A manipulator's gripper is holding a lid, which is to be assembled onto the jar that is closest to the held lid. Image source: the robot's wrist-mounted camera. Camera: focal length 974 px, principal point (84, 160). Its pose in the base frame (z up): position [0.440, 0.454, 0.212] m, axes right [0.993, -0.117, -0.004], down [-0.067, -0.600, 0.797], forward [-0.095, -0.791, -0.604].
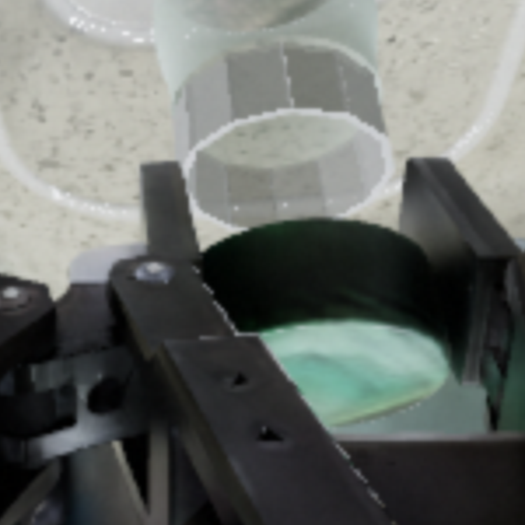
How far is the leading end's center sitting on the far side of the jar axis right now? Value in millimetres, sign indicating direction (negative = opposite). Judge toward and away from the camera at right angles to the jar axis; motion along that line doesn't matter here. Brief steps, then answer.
Leading end at (301, 284), jar at (285, 176)
Gap along the axis ≈ 16.2 mm
Pushed straight on, it lands at (289, 204)
Its miss has a component of 28.1 px away from the camera
Scale that way ≈ 3.3 px/mm
Offset = 28.1 / 3.3 = 8.5 mm
Answer: 8.5
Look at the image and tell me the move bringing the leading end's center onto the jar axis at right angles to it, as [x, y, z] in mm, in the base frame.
[-1.2, 8.4, 0.0]
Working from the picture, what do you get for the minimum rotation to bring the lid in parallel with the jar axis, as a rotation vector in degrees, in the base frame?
[0, 0, 0]
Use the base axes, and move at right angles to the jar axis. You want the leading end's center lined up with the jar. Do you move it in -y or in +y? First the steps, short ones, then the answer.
Move right ≈ -0.1 mm, along [0.99, 0.13, 0.00]
Move away from the camera ≈ -8.5 mm, along [0.13, -0.99, 0.00]
y: -0.1 × 0.13 + -8.5 × -0.99 = 8.4 mm
Answer: +y
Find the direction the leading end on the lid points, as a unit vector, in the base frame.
[0.00, 0.00, -1.00]
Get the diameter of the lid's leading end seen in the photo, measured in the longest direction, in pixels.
255 px
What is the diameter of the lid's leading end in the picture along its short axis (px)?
125 px
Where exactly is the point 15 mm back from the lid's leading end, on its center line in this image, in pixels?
(314, 368)
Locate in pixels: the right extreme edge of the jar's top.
(394, 161)
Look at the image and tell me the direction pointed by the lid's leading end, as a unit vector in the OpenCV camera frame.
[0.01, -0.80, 0.60]
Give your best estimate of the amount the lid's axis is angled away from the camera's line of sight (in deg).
61°
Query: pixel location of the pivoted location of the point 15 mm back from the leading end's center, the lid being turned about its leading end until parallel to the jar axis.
(314, 368)
